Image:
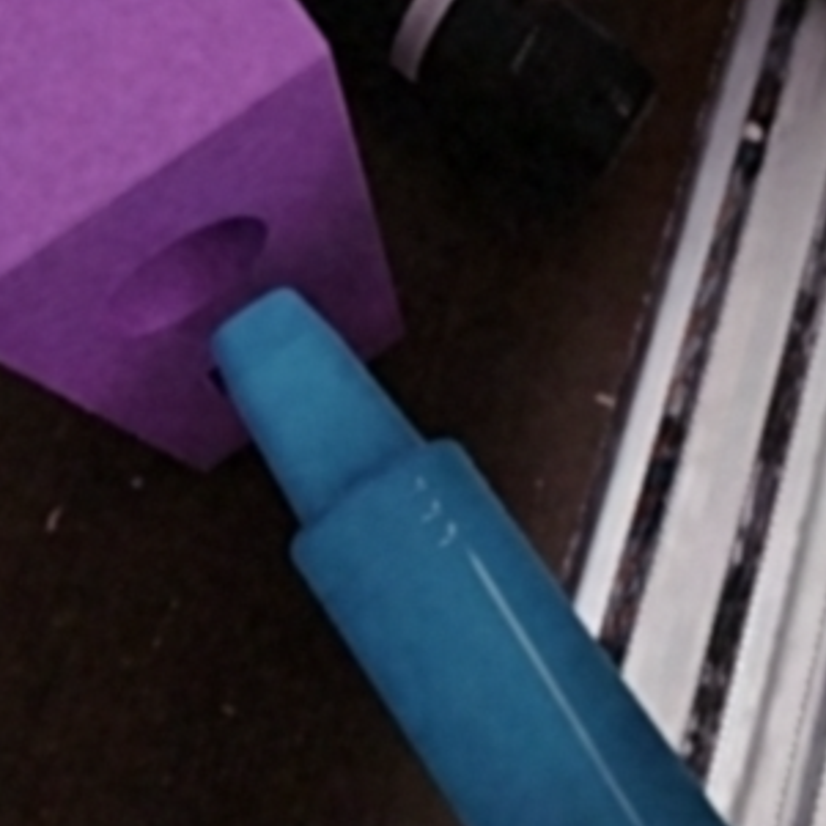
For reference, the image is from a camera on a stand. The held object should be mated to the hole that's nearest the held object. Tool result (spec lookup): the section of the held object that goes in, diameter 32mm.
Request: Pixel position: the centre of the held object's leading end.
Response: (251, 317)
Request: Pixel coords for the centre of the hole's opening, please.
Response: (185, 278)
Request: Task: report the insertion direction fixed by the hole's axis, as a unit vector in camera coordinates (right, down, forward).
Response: [-0.55, -0.82, 0.16]
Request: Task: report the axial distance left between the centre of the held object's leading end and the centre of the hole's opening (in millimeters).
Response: 13 mm
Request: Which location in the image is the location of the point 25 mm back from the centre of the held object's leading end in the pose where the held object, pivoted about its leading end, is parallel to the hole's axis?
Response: (335, 442)
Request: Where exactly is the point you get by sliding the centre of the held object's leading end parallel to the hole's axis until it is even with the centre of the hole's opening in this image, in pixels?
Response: (209, 254)
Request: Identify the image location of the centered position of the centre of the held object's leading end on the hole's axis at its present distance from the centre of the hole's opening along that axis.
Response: (227, 341)
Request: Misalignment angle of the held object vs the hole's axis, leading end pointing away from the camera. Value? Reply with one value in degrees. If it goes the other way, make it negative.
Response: +1
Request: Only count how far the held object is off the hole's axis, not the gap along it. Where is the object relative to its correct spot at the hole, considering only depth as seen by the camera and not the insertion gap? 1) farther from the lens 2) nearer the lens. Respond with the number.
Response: 2
